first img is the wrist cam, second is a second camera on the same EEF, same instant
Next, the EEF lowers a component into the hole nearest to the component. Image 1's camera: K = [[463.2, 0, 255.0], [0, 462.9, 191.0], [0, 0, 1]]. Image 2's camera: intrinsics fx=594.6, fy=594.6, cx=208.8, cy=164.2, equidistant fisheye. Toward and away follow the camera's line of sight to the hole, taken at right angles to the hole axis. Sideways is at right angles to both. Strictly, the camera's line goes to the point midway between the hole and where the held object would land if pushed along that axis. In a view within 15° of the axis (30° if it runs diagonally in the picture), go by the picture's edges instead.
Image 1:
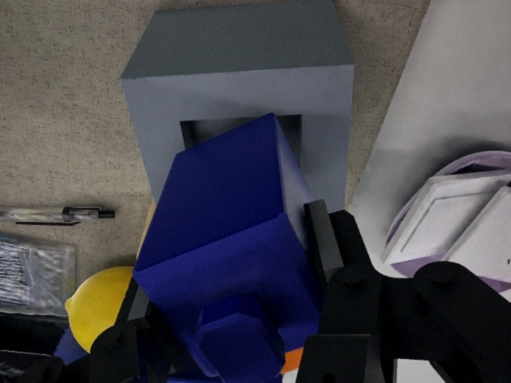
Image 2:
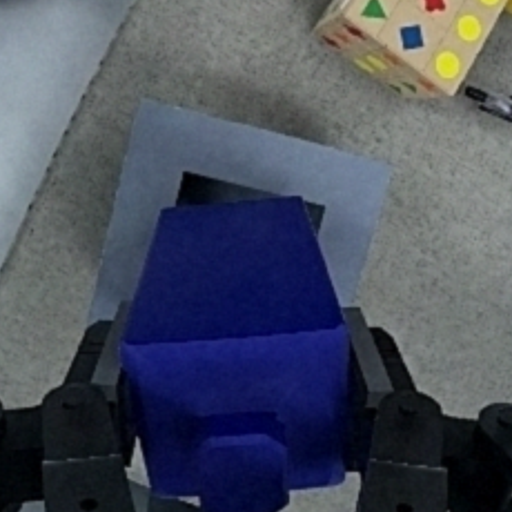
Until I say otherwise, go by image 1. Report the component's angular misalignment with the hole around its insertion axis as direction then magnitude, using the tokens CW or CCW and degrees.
CCW 21
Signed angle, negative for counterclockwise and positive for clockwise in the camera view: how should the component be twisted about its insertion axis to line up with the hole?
21°
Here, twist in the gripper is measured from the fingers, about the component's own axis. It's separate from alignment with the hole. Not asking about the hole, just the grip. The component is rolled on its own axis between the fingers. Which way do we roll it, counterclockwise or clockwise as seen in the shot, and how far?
Clockwise, 7°
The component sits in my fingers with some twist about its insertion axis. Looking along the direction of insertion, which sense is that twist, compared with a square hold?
Counterclockwise
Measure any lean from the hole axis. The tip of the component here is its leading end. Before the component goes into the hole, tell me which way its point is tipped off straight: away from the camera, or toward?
Away
